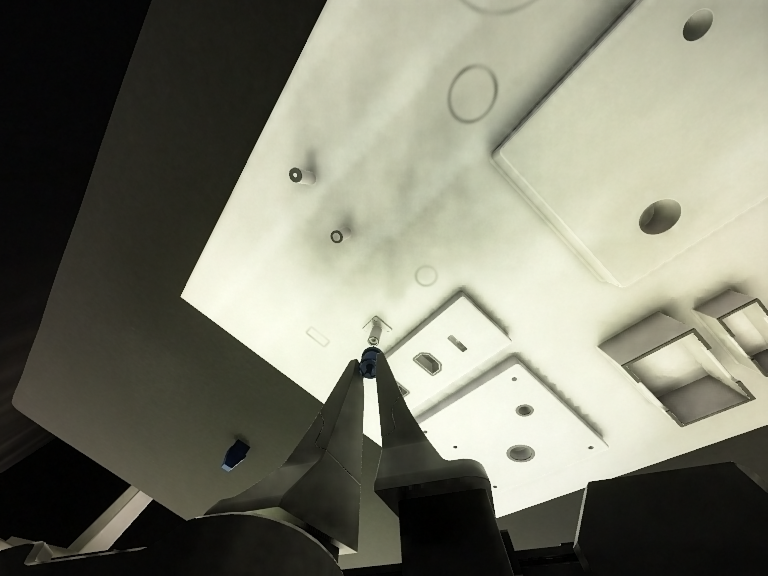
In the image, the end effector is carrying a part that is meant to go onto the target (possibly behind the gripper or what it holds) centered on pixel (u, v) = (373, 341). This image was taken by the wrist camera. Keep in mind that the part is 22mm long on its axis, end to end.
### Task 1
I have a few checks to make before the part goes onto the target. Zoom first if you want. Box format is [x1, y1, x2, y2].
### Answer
[330, 300, 430, 400]
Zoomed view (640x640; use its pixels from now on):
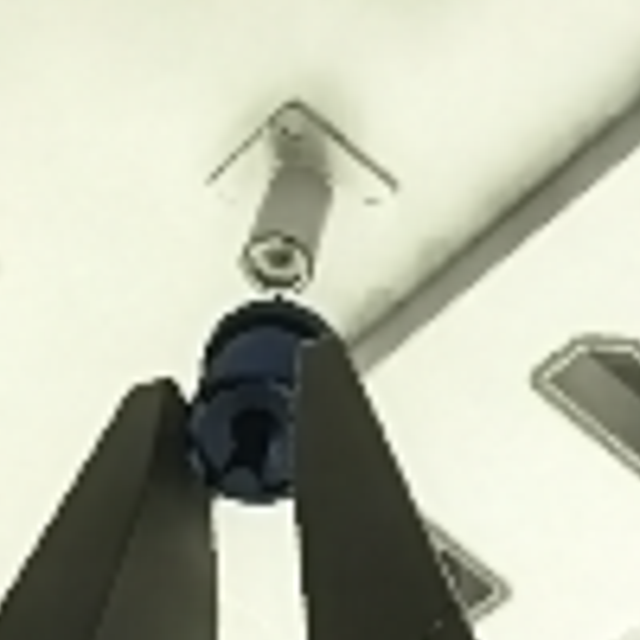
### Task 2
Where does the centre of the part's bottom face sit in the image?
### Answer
(276, 363)
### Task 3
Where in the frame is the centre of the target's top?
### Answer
(276, 268)
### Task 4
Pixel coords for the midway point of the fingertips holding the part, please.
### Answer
(244, 396)
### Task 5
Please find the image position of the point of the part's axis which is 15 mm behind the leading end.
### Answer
(253, 442)
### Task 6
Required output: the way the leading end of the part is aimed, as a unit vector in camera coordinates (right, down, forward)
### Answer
[0.09, -0.17, 0.98]
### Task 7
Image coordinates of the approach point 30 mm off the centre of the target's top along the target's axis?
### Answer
(214, 458)
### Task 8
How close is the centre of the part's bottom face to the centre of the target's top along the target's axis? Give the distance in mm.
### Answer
17 mm
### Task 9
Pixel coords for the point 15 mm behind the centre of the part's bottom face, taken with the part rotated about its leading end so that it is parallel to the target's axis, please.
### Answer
(244, 470)
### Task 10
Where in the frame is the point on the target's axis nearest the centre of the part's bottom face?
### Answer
(243, 367)
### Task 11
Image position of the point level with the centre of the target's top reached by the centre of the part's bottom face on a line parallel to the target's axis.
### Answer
(305, 263)
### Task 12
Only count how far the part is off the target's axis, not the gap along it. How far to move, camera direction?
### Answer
2 mm away from the camera.
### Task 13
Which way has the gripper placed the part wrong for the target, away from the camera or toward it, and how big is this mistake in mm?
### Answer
Toward the camera, 2 mm.
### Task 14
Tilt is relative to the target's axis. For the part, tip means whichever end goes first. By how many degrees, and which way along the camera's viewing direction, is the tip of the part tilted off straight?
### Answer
11.8° away from the camera
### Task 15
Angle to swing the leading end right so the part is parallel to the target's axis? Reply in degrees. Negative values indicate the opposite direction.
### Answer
0.1
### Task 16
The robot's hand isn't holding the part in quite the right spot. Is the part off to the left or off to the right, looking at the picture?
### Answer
It's off to the right.
